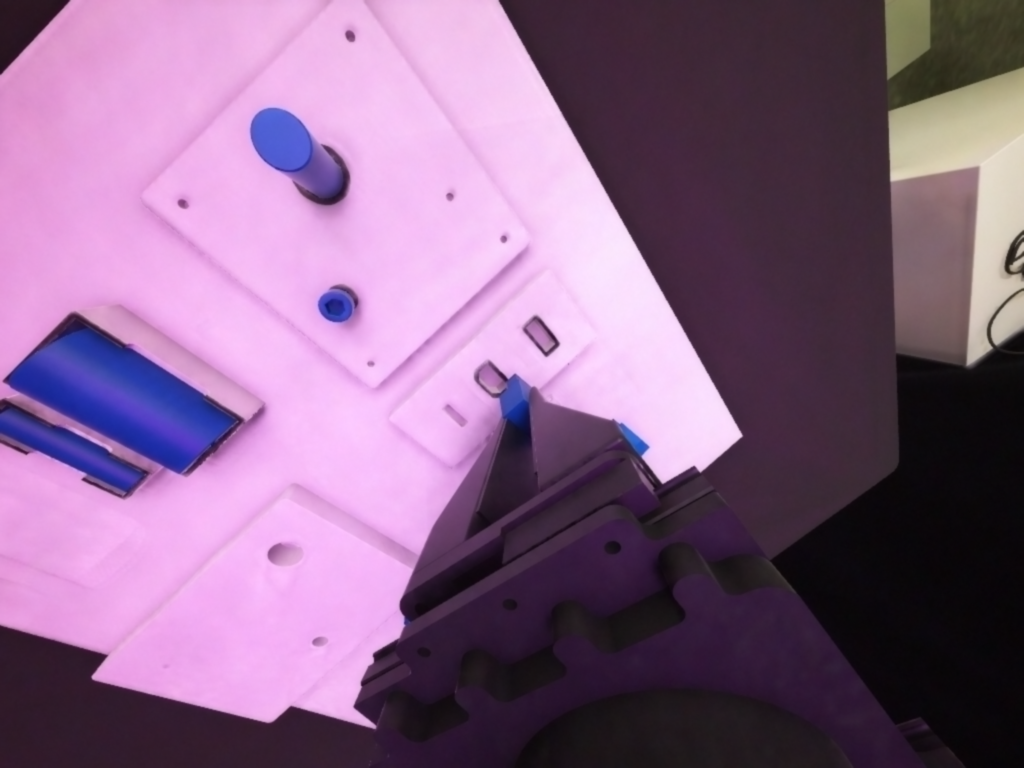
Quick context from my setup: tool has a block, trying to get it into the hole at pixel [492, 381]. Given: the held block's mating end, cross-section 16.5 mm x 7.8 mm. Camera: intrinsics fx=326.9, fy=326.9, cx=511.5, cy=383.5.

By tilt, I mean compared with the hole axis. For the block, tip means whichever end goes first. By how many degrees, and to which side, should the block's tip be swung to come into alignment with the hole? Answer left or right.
7 degrees, left
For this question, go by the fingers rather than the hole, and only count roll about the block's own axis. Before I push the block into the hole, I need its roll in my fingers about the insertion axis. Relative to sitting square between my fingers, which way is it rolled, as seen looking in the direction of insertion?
Counterclockwise
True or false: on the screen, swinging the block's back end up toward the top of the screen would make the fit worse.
False
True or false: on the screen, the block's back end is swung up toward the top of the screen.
False
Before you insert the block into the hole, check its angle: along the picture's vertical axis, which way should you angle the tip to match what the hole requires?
Down
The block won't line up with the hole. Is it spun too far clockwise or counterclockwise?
It's spun 6° too far counterclockwise.
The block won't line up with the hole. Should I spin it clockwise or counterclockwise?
Spin it 6° clockwise.
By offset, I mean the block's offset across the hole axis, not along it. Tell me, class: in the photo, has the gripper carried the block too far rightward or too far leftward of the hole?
It has carried it too far rightward.
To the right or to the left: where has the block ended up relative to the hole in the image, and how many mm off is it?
To the right, 8 mm
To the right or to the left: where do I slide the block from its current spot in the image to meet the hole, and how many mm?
To the left, 8 mm
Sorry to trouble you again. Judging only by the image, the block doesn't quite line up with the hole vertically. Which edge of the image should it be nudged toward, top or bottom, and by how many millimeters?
Bottom, 6 mm
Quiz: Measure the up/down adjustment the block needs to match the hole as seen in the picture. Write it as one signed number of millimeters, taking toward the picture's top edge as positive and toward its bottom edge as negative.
-6 mm
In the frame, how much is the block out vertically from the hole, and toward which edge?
6 mm, toward the top edge
